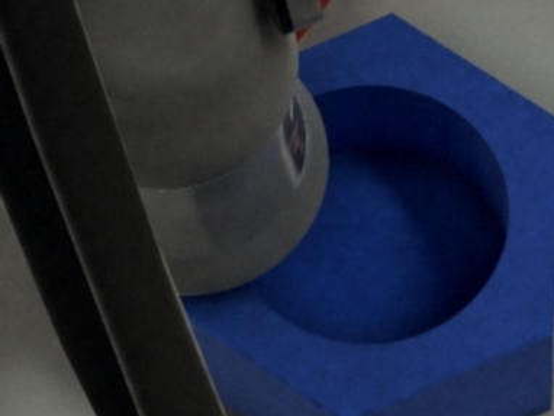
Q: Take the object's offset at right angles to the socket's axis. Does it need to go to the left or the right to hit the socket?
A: right

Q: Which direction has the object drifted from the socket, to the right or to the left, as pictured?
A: It has drifted to the left.

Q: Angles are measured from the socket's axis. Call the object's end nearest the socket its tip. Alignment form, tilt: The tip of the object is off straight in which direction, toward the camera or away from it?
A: The tip is off straight by 4° away from the camera.

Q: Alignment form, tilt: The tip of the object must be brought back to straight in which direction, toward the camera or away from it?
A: The tip must be brought back 4° toward the camera.

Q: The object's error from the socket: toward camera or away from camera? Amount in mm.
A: Away from camera, 12.4 mm.

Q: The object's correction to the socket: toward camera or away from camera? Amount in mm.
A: Toward camera, 12.4 mm.
